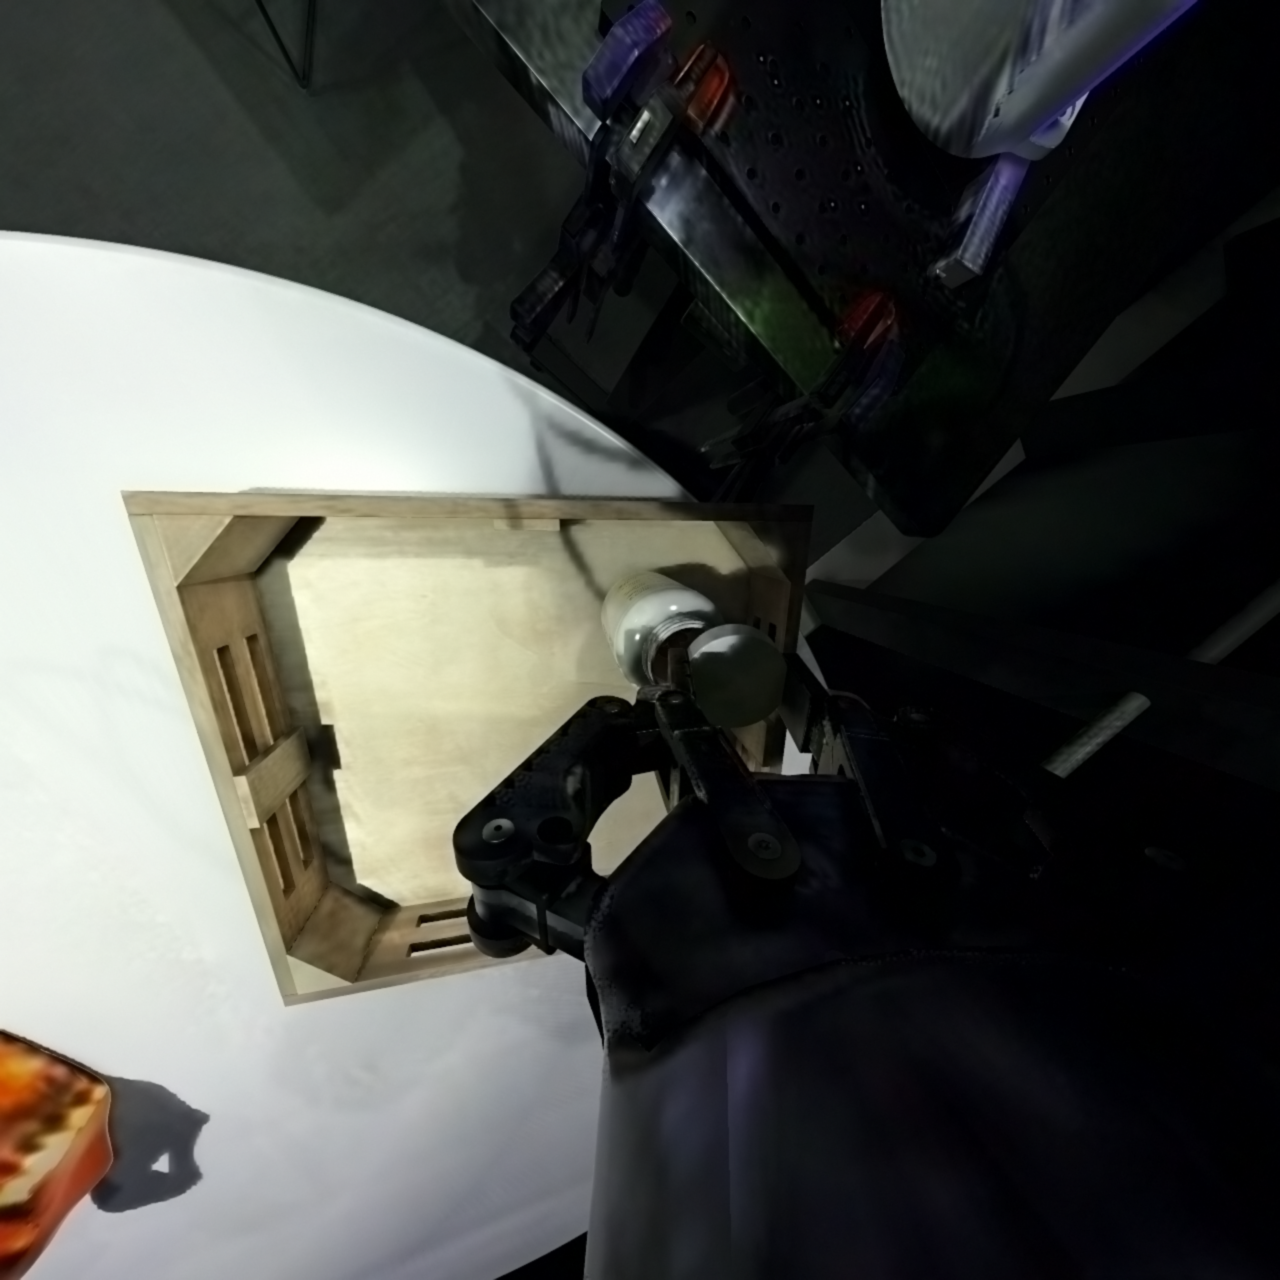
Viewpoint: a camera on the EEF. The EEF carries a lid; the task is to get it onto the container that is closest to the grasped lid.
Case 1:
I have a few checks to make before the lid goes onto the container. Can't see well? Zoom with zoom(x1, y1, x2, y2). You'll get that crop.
zoom(620, 550, 820, 750)
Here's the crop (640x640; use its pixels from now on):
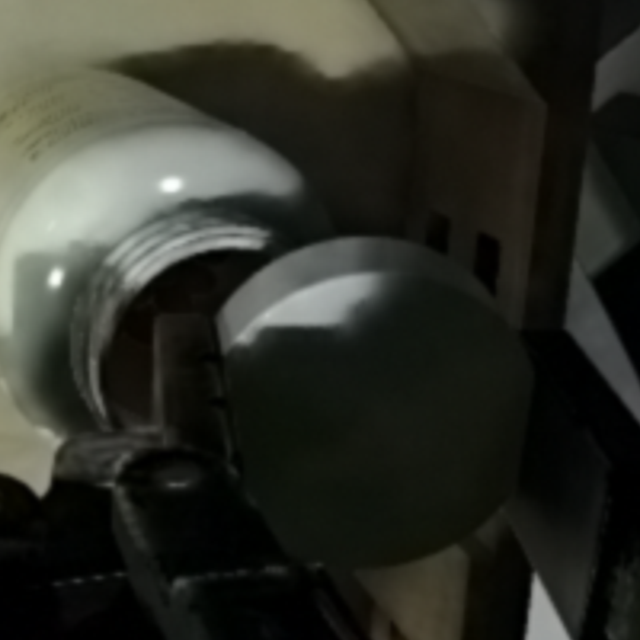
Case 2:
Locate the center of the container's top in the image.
[221, 361]
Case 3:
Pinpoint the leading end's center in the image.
[353, 386]
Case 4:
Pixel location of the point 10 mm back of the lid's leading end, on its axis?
[368, 423]
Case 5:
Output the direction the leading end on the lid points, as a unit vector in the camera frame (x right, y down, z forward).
[0.03, -0.37, 0.93]
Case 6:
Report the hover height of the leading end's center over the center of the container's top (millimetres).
15.0
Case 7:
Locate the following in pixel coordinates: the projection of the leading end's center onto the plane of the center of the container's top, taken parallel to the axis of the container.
[309, 347]
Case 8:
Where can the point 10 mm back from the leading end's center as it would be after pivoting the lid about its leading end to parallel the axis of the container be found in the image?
[388, 415]
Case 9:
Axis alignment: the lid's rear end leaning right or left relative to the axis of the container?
left
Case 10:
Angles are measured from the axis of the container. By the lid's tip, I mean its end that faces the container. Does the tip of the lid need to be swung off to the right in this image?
No.
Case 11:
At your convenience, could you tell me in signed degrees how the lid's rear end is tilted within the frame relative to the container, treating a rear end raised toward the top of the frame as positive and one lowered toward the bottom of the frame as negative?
-5°
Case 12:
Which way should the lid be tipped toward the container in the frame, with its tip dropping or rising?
dropping
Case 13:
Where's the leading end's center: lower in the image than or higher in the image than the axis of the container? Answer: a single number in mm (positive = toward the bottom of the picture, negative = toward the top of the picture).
-1.0
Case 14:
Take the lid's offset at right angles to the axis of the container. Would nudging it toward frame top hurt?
Yes
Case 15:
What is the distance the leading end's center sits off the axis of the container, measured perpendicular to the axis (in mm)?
12.4
